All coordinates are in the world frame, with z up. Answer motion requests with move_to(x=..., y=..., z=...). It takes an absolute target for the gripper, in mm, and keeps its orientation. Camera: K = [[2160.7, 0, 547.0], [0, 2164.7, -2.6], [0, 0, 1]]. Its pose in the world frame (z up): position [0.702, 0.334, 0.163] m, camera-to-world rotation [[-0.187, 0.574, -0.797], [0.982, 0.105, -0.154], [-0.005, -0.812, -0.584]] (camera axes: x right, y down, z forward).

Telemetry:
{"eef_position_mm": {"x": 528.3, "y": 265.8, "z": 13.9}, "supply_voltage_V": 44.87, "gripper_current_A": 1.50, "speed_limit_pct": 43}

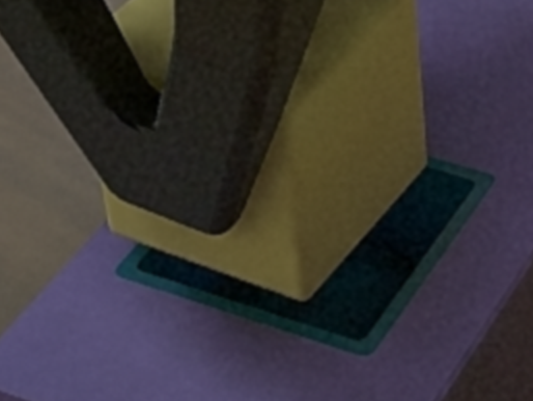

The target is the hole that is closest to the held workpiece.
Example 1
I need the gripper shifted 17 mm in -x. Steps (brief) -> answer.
Now at {"x": 528.3, "y": 265.8, "z": 13.9}
Move by {"x": -17.0, "y": 0.0, "z": 0.0}
x: 528.3 - 17.0 = 511.3
y: 265.8 + 0.0 = 265.8
z: 13.9 + 0.0 = 13.9
So: move_to(x=511.3, y=265.8, z=13.9)
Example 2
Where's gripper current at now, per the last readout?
1.50 A
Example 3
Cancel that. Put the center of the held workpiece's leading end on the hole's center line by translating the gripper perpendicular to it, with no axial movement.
move_to(x=527.6, y=269.7, z=13.9)
